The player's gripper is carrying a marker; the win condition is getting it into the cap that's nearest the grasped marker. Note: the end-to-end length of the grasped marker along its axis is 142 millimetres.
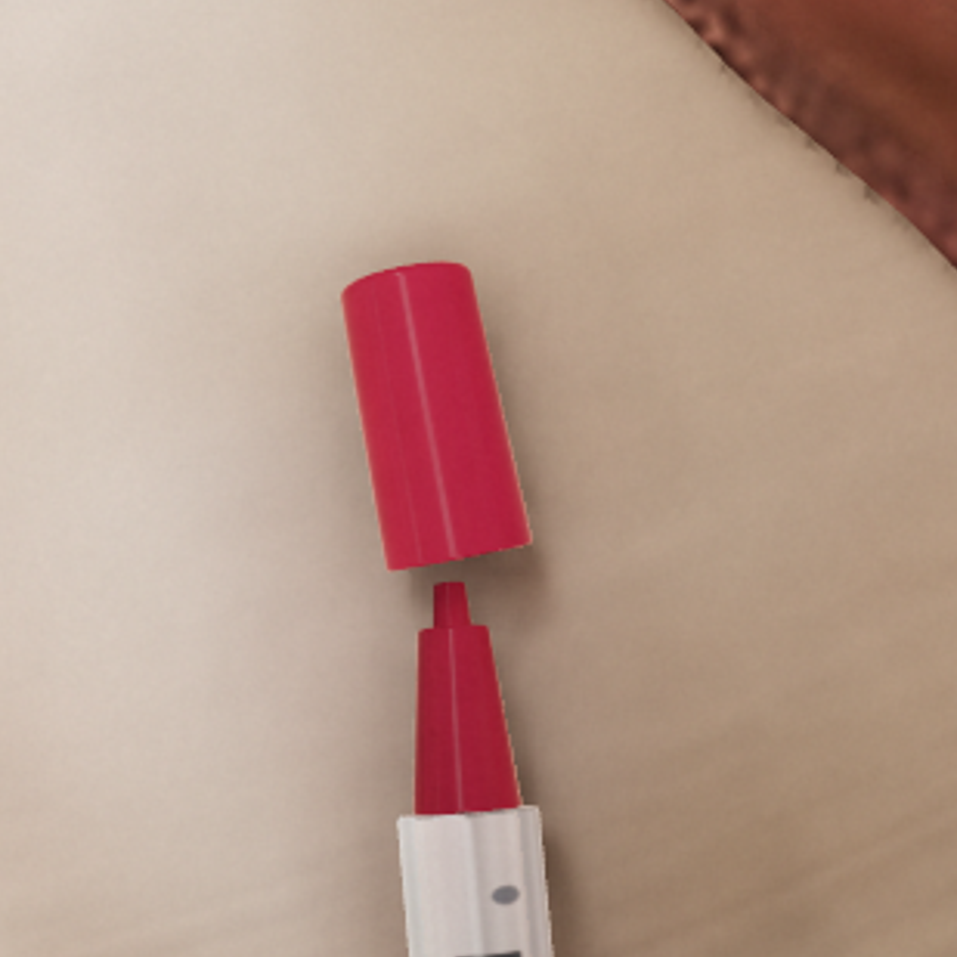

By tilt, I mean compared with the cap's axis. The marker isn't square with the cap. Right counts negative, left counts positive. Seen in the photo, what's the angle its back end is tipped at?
7°
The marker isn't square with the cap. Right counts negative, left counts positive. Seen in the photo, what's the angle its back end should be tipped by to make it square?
-7°
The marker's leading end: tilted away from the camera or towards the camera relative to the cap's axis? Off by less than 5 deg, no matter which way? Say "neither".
Away
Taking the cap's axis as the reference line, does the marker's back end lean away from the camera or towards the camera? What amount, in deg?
Towards, 10 deg
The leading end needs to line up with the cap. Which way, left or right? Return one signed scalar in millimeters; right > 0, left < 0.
1.8
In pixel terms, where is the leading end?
(448, 583)
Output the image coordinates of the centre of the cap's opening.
(460, 558)
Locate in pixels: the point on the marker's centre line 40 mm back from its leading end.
(479, 939)
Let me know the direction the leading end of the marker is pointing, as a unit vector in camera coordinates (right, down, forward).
[-0.09, -0.93, 0.37]
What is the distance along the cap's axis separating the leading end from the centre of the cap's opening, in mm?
2.6 mm
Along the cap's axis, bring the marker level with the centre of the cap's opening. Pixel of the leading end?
(444, 561)
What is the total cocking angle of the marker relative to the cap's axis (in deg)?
12 deg
